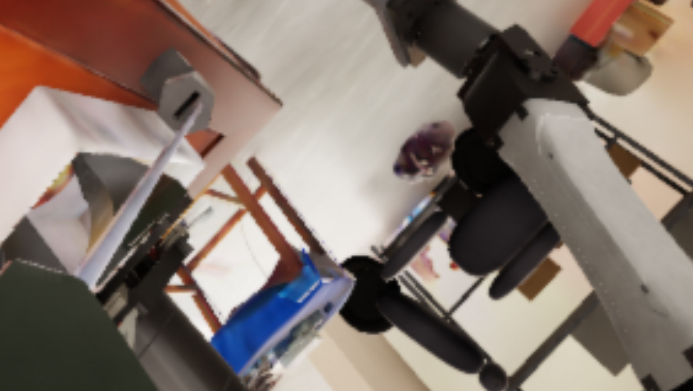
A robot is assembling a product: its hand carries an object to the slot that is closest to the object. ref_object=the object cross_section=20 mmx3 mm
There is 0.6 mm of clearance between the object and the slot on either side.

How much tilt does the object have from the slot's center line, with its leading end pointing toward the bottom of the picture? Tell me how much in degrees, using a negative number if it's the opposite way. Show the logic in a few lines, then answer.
Leading end at (190, 117)
50 mm back along its center line: (181, 131)
If it were straight, that would be at (186, 135)
The difference has a component of 3.8 px toward the top of the picture
At about 2.13 px/mm, that's 3.8 / 2.13 = 1.8 mm
Its rear end leans asin(1.8 / 50) = 2° that way, so its leading end points toward the bottom of the picture
So: 2
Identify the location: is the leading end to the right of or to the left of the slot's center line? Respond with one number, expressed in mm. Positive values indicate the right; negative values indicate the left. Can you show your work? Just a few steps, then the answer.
Leading end at (190, 117), slot at (185, 106)
Gap along the axis ≈ 1.9 mm
Pushed straight in, it lands at (190, 117)
Its miss has a component of 4.8 px to the right
Scale that way ≈ 1.75 px/mm
Offset = 4.8 / 1.75 = 2.7 mm
So: 2.7
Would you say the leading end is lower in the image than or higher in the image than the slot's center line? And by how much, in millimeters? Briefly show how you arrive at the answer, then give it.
Leading end at (190, 117), slot at (185, 106)
Gap along the axis ≈ 1.9 mm
Pushed straight in, it lands at (190, 117)
Its miss has a component of 10.5 px toward the bottom of the picture
Scale that way ≈ 1.79 px/mm
Offset = 10.5 / 1.79 = 5.9 mm
So: 5.9 mm lower
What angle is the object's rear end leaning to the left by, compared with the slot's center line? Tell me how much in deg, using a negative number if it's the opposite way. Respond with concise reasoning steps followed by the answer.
Leading end at (190, 117)
50 mm back along its center line: (181, 131)
If it were straight, that would be at (186, 135)
The difference has a component of 4.8 px to the left
At about 2.07 px/mm, that's 4.8 / 2.07 = 2.3 mm
Its rear end leans asin(2.3 / 50) = 3° that way, so its leading end points to the right
So: 3
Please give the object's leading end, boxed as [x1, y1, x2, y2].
[178, 102, 201, 132]
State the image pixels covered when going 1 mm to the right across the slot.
1.7
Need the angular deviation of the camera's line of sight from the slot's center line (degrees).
9
